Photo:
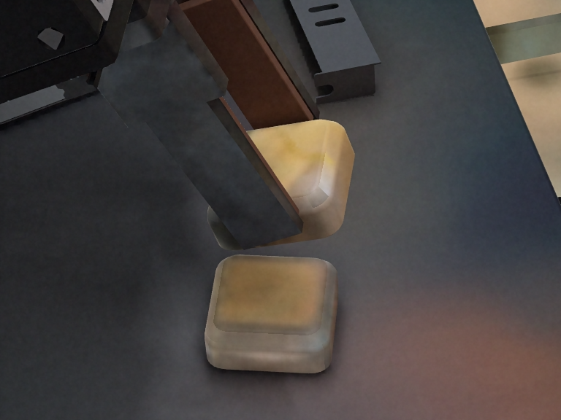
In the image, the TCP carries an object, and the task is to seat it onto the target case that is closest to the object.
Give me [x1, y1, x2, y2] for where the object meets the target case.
[190, 90, 510, 410]
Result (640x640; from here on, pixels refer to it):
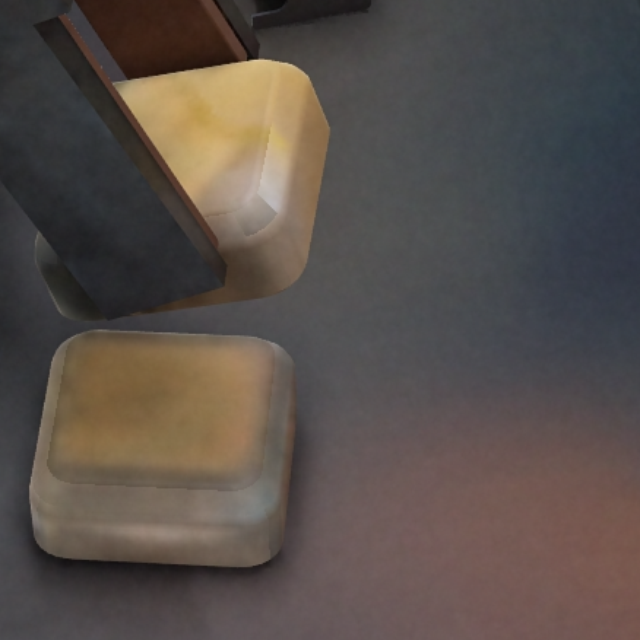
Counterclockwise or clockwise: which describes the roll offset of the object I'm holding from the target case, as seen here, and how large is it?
Clockwise, 2°.
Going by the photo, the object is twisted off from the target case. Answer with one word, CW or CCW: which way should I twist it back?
CCW
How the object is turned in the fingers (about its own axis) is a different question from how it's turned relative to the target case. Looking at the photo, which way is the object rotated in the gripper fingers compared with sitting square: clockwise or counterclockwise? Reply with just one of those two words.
clockwise
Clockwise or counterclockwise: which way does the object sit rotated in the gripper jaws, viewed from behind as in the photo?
Clockwise
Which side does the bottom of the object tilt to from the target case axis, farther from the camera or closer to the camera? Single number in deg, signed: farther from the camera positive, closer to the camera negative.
-3
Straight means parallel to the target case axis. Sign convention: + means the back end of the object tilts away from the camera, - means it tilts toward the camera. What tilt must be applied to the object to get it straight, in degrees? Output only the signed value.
-3
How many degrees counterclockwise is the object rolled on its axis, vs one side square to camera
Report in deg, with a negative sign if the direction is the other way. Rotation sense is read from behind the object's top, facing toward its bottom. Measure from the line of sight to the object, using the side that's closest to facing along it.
-24
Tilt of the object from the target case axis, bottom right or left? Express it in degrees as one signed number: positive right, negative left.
16
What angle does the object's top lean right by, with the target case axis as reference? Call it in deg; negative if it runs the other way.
-16
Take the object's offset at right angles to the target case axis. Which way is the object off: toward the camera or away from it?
Toward the camera, 0.9 mm.
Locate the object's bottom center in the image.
(196, 220)
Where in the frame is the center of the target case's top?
(161, 407)
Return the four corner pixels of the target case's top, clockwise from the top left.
(65, 323), (283, 333), (263, 494), (35, 484)
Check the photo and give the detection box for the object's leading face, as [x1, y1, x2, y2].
[53, 113, 336, 330]
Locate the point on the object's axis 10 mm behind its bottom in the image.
(171, 164)
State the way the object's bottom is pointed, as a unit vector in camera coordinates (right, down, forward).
[0.32, 0.70, 0.63]
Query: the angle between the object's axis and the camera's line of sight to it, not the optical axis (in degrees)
51°
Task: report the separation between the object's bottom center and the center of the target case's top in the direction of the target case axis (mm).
35.0 mm
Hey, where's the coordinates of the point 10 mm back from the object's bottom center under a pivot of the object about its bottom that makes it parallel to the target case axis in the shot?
(192, 163)
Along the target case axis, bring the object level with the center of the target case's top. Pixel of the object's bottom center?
(209, 408)
